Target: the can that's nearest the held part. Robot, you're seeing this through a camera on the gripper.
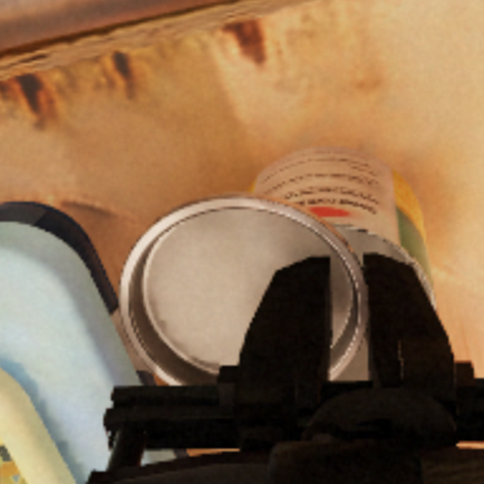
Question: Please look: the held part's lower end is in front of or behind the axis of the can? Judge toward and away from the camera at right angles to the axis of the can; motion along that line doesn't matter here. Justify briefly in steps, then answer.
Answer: Leading end at x=248, y=291, can at x=326, y=321
Gap along the axis ≈ 4.6 mm
Pushed straight in, it lands at x=250, y=282
Its miss has a component of 29.8 px toward the viewer
Scale that way ≈ 3.19 px/mm
Offset = 29.8 / 3.19 = 9.3 mm
Answer: In front
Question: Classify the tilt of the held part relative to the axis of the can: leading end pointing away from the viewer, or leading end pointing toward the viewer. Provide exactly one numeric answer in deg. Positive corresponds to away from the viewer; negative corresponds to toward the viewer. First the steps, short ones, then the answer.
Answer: If it were straight, the held part would be seen about 32° from end-on
It's seen about 31° from end-on
Its rear end leans 32 - 31 = 1° toward the viewer, so its leading end points away from the viewer
Answer: 1
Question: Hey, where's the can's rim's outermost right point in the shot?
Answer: x=432, y=333
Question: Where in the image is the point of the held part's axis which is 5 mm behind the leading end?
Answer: x=246, y=301
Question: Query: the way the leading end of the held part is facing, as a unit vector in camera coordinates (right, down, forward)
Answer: [-0.02, -0.44, 0.90]
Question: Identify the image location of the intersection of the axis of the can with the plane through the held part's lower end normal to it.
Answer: x=326, y=330
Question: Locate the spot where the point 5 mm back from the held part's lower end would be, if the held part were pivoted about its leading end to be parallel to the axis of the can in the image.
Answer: x=246, y=301
